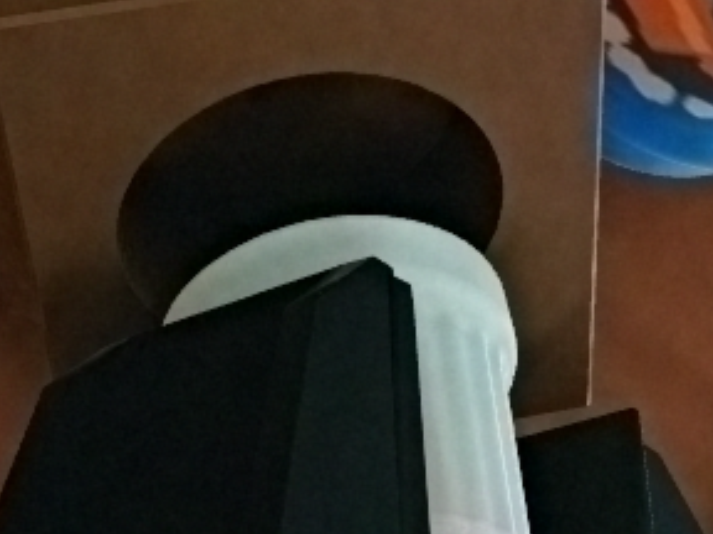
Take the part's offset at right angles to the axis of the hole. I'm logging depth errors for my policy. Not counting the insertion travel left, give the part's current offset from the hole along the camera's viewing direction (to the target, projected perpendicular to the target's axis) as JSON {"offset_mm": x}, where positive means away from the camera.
{"offset_mm": 6.2}

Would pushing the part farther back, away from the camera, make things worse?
Yes

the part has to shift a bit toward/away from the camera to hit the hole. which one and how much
toward, 6.2 mm

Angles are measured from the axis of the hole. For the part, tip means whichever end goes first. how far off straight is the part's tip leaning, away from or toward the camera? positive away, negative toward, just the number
-4°

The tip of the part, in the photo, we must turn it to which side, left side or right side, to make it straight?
left

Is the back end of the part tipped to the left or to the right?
left

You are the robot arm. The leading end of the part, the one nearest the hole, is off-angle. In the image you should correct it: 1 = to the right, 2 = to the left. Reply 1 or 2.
2
